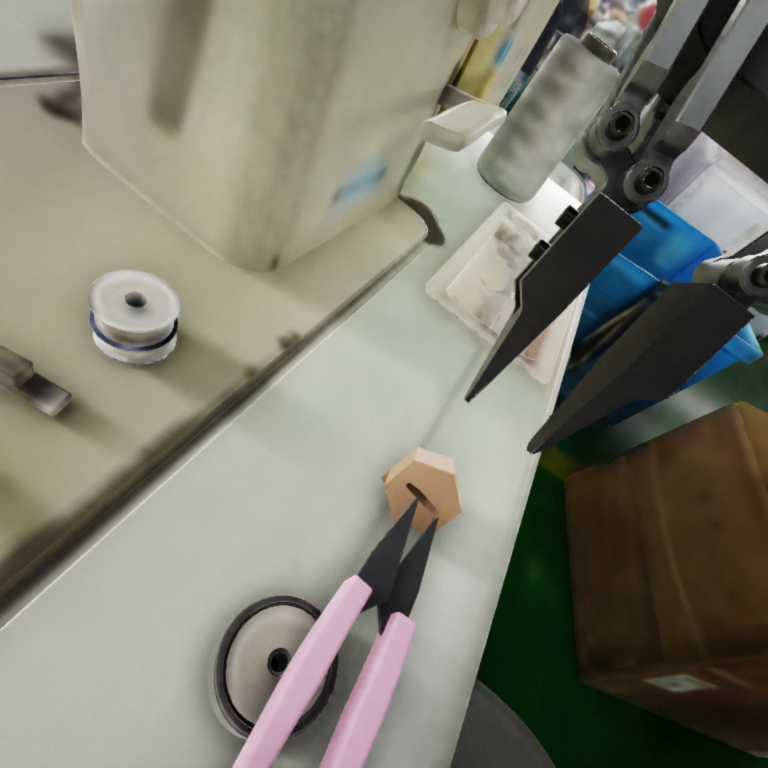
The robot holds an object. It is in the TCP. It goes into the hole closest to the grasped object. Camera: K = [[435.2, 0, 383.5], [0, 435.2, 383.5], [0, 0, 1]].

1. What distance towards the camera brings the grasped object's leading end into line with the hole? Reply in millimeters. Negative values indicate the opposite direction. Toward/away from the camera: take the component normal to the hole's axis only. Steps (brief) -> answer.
Leading end at (427, 507), hole at (422, 498)
Gap along the axis ≈ 3.2 mm
Pushed straight in, it lands at (427, 503)
Its miss has a component of 3.4 px farther from the camera
Scale that way ≈ 2.79 px/mm
Offset = 3.4 / 2.79 = 1.2 mm
Answer: 1.2

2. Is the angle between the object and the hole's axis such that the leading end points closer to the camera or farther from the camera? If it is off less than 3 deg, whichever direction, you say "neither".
closer

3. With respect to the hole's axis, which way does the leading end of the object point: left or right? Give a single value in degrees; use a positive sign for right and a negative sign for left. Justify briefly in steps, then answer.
Leading end at (427, 507)
50 mm back along its center line: (350, 659)
If it were straight, that would be at (413, 612)
The difference has a component of 58.3 px left
At about 4.36 px/mm, that's 58.3 / 4.36 = 13.4 mm
Its back end leans asin(13.4 / 50) = 16° that way, so its leading end points right
Answer: 16

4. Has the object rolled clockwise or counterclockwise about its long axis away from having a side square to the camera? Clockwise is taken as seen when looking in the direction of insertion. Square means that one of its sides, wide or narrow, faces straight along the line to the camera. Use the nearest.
clockwise

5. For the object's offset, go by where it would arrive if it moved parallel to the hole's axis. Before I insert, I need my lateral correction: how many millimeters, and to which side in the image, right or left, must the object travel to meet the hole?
2.0 mm, left

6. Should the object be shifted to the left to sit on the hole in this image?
Yes
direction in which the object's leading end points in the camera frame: [0.45, -0.55, 0.71]
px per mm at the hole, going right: 3.0
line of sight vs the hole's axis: 25 deg
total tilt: 31 deg
